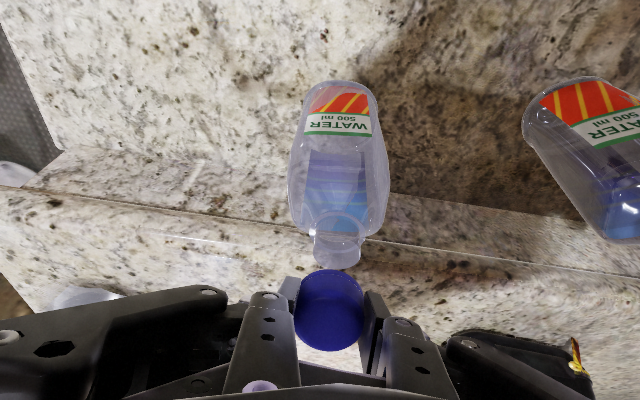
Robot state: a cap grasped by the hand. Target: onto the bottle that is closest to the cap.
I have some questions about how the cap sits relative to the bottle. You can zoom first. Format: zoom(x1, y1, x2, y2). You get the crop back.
zoom(250, 210, 410, 370)
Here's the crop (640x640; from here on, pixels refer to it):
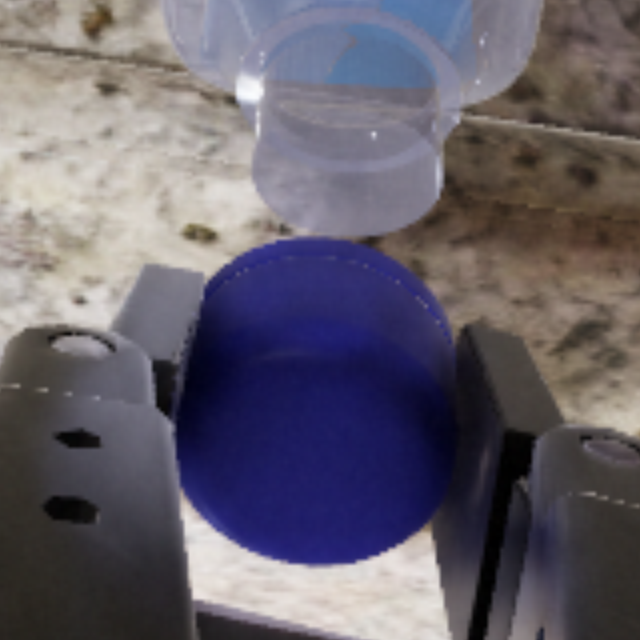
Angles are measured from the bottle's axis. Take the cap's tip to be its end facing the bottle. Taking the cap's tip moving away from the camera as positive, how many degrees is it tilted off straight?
21°
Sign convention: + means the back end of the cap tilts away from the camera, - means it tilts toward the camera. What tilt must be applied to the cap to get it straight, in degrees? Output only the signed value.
+21
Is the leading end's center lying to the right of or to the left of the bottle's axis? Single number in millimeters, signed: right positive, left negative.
-2.5
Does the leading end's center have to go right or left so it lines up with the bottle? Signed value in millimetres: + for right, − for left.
2.5
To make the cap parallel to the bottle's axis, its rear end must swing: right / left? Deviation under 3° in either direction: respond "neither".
neither
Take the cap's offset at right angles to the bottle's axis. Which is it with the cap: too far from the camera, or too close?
Too close to the camera, 2.4 mm.
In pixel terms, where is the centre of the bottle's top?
(346, 176)
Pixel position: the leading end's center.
(318, 352)
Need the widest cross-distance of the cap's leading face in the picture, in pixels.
271 px
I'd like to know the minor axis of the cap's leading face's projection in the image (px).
227 px
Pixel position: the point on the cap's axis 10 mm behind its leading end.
(313, 410)
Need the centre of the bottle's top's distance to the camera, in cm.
17.3 cm
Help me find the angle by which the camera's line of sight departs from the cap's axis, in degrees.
36°
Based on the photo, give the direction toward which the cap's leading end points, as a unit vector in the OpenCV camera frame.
[0.09, -0.33, 0.94]
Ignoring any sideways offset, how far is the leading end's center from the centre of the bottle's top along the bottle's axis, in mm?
28.1 mm
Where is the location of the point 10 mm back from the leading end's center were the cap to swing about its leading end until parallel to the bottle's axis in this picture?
(315, 433)
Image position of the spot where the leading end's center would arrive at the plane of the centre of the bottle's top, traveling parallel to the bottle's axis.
(327, 163)
